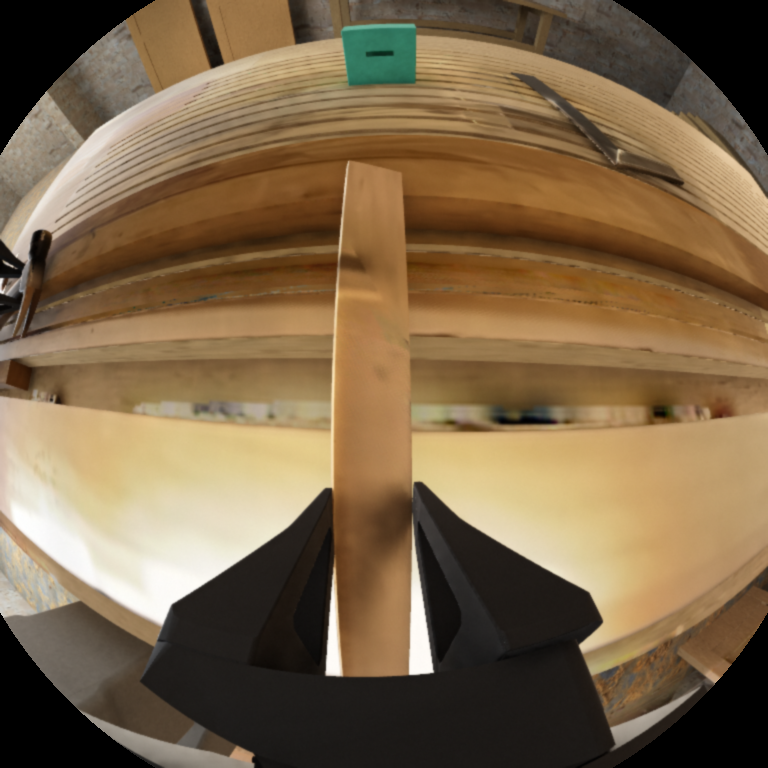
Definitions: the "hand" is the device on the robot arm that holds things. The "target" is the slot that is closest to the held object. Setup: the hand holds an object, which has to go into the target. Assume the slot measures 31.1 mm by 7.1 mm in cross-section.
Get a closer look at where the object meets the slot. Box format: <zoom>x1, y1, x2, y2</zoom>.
<zoom>230, 0, 620, 390</zoom>
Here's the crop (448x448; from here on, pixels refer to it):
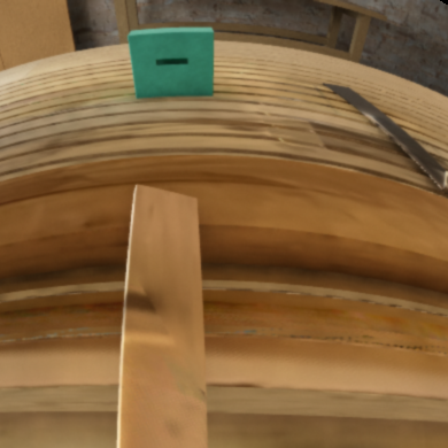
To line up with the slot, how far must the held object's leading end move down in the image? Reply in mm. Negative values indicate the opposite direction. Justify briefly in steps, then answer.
Leading end at [165, 194], slot at [172, 61]
Gap along the axis ≈ 260.9 mm
Pushed straight in, it lands at [173, 61]
Its miss has a component of 0.3 px down in the image
Scale that way ≈ 0.81 px/mm
Offset = 0.3 / 0.81 = 0.4 mm
Answer: -0.4
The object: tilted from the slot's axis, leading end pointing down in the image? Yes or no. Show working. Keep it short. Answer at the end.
Leading end at [165, 194]
50 mm back along its center line: [164, 270]
If it were straight, that would be at [162, 266]
The difference has a component of 4.1 px down in the image
At about 1.61 px/mm, that's 4.1 / 1.61 = 2.5 mm
Its tail end leans asin(2.5 / 50) = 3° that way, so its leading end points up in the image
Answer: No
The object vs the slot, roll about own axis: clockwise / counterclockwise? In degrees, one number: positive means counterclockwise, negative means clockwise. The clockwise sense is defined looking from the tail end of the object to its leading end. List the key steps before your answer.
Across its leading end, its midline runs from [135, 188] to [195, 201]
Matched to the slot, that would run from [134, 196] to [197, 193]
So it's rolled about 20° clockwise
Answer: -20
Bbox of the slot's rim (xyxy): [155, 58, 188, 65]
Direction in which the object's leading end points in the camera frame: [-0.01, -0.98, 0.19]
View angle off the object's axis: 39 degrees
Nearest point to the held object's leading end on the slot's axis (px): [163, 193]
